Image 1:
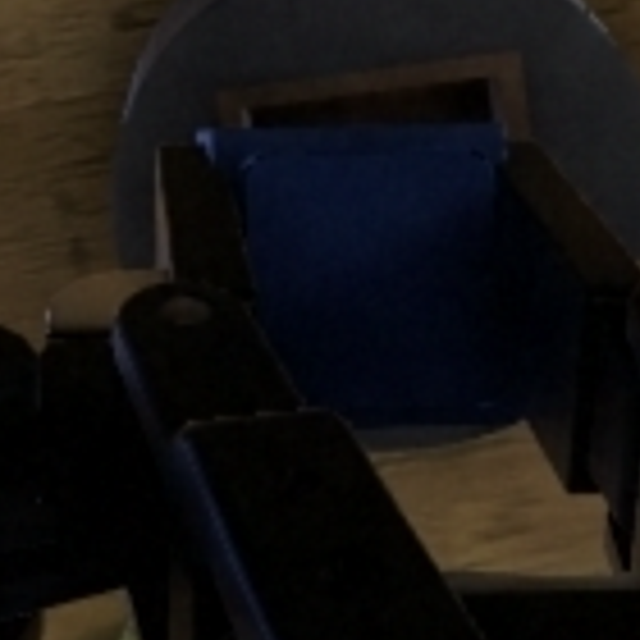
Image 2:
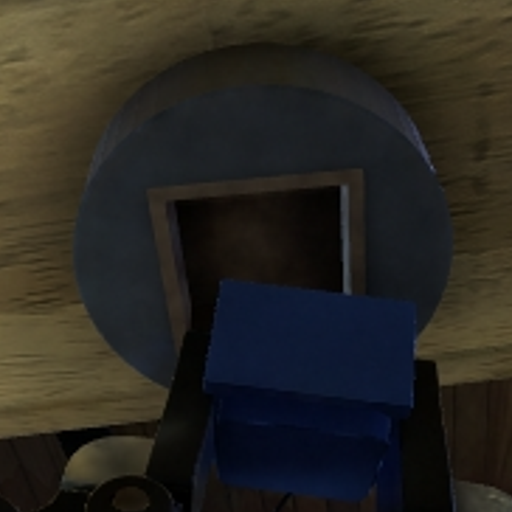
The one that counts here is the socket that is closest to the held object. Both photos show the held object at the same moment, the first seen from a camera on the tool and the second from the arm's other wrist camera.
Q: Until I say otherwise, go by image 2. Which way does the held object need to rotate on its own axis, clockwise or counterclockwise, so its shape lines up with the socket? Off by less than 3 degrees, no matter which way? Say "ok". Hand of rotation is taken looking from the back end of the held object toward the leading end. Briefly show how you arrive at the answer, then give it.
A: Across its leading end, its midline runs from (221,329) to (399,351)
Matched to the socket, that would run from (222,336) to (401,345)
So it's rolled about 8° clockwise
Final answer: counterclockwise
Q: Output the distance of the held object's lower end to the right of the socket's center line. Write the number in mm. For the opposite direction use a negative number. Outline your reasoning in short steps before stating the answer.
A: Leading end at (310,340), socket at (263,270)
Gap along the axis ≈ 19.1 mm
Pushed straight in, it lands at (302,281)
Its miss has a component of 38.3 px right
Scale that way ≈ 5.18 px/mm
Offset = 38.3 / 5.18 = 7.4 mm
Final answer: 7.4
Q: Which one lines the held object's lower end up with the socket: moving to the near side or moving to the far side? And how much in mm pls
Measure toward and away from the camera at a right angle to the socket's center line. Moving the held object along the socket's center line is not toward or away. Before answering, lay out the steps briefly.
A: Image 2: leading end at (310,340), socket at (263,270)
Image 1: leading end at (332,260), socket at (385,210)
Let g be the gap along the axis, d the offset away from image 2's camera, and s the offset to the right in image 2
s ≈ 7.4 mm
In image 2 it looks 12.9 mm out along the axis: 0.54 g + 0.84 d - 0.03 s = 12.9
In image 1 it looks 4.7 mm out along the axis: 0.42 g - 0.91 d - 0.04 s = 4.7
Solving: g = 19.1 mm, d = 3.3 mm
Final answer: 3.3 mm to the near side
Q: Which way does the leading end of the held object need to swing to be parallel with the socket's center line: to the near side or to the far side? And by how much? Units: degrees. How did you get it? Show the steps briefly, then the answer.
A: Leading end at (310,340)
20 mm back along its center line: (298,443)
If it were straight, that would be at (319,417)
The difference has a component of 30.7 px to the far side
At about 4.49 px/mm, that's 30.7 / 4.49 = 6.8 mm
Its back end leans asin(6.8 / 20) = 20° that way, so its leading end points to the near side
Final answer: 20 degrees to the far side
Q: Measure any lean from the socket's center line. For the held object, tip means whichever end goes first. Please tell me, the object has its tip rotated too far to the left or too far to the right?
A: Too far to the right.
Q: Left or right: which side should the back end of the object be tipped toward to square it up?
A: Right
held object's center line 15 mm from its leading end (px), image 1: (357,271)
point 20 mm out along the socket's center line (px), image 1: (400,281)
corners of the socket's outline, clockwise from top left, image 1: (240,109), (499,74), (528,309), (278,337)
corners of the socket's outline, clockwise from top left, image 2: (164,201), (347,184), (351,332), (188,345)
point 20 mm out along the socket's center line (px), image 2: (266,332)
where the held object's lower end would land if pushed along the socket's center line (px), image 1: (325,194)
